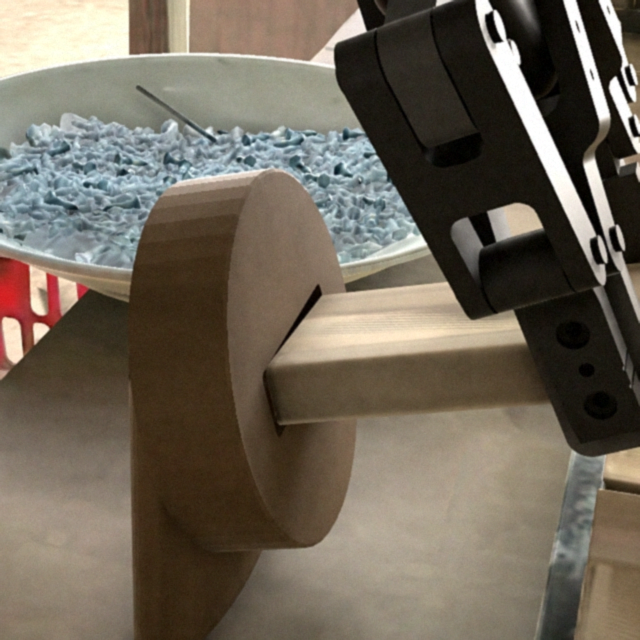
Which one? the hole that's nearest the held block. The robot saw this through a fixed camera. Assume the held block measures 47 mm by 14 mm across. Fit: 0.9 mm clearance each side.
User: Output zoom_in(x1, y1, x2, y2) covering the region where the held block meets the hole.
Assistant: zoom_in(190, 170, 570, 550)
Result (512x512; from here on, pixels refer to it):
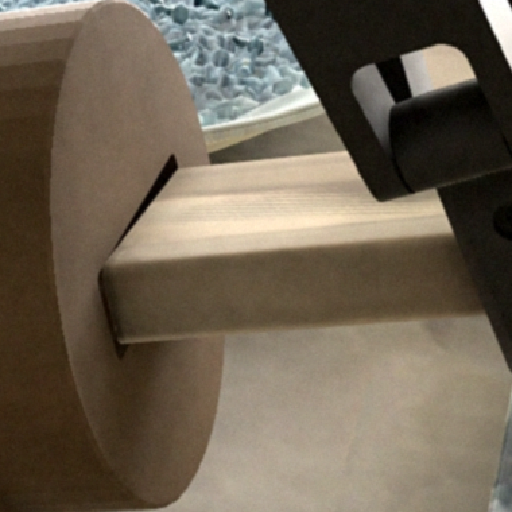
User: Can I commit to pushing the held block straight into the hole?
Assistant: Not yet. Turn the held block 5° anticlockwise, as seen from its back end. Then push it straight in.
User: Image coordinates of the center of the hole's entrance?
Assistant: (147, 251)
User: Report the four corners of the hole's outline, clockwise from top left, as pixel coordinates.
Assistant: (173, 150), (192, 228), (119, 364), (95, 277)
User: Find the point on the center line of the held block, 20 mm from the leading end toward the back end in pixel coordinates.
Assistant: (262, 241)
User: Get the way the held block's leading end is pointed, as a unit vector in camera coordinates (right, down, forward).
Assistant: [-0.94, 0.10, 0.32]
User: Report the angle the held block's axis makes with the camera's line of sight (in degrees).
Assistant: 71
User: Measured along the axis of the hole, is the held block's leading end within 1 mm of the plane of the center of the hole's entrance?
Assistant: yes
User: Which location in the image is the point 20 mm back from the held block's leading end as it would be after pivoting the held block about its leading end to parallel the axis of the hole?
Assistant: (262, 241)
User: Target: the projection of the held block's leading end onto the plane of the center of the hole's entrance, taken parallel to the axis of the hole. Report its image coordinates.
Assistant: (149, 251)
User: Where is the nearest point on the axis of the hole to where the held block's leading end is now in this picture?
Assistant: (148, 251)
